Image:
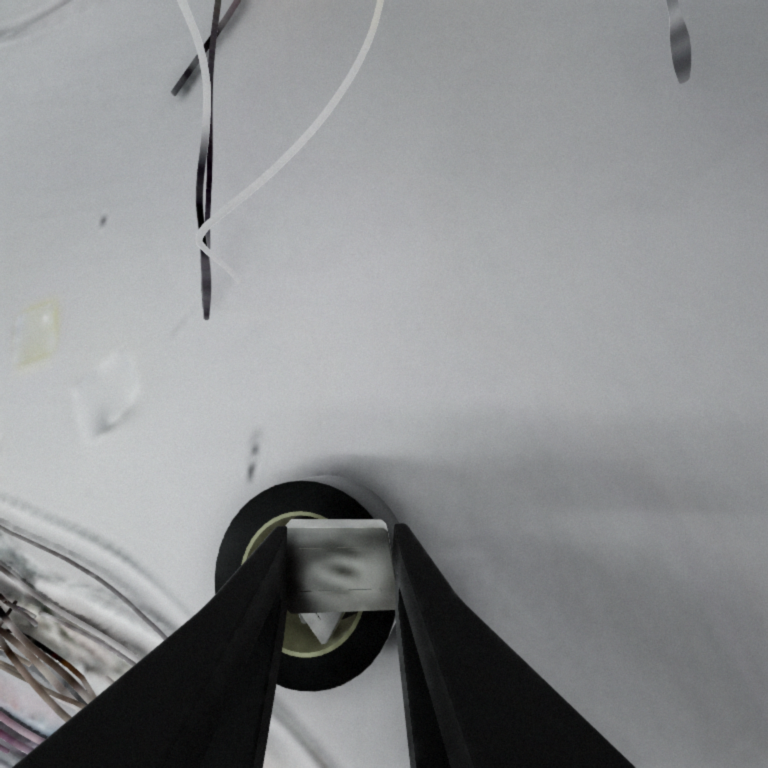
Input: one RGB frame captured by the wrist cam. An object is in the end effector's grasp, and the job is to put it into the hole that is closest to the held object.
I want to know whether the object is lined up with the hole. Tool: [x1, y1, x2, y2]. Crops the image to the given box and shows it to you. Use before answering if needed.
[80, 320, 520, 760]
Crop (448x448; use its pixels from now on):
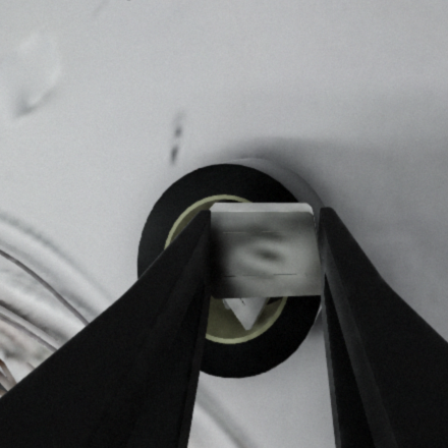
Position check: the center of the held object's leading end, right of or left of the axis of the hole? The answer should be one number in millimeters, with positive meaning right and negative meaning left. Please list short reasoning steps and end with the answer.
Leading end at [267, 241], hole at [224, 267]
Gap along the axis ≈ 6.9 mm
Pushed straight in, it lands at [275, 234]
Its miss has a component of 50.8 px right
Scale that way ≈ 3.35 px/mm
Offset = 50.8 / 3.35 = 15.2 mm
Answer: 15.2
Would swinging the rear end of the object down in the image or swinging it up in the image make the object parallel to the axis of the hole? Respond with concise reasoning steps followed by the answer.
Leading end at [267, 241]
10 mm back along its center line: [265, 255]
If it were straight, that would be at [253, 253]
The difference has a component of 2.2 px down in the image
At about 4.46 px/mm, that's 2.2 / 4.46 = 0.5 mm
Its rear end leans asin(0.5 / 10) = 3° that way, so its leading end points up in the image
Answer: Up
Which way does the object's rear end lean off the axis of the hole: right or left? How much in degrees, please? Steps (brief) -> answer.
Leading end at [267, 241]
10 mm back along its center line: [265, 255]
If it were straight, that would be at [253, 253]
The difference has a component of 11.8 px right
At about 3.99 px/mm, that's 11.8 / 3.99 = 3.0 mm
Its rear end leans asin(3.0 / 10) = 17° that way, so its leading end points left
Answer: Right, 17 degrees
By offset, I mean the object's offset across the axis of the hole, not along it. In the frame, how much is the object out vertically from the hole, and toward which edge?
9.7 mm, toward the top edge
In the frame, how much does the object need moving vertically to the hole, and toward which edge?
9.7 mm, toward the bottom edge
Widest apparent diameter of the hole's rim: 141 px
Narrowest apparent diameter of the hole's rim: 121 px
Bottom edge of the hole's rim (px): [222, 339]
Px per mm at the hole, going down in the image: 3.8
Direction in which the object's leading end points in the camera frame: [-0.07, 0.10, 0.99]
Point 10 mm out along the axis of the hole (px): [207, 280]
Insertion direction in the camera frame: [0.23, 0.15, 0.96]
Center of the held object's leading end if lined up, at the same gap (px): [213, 276]
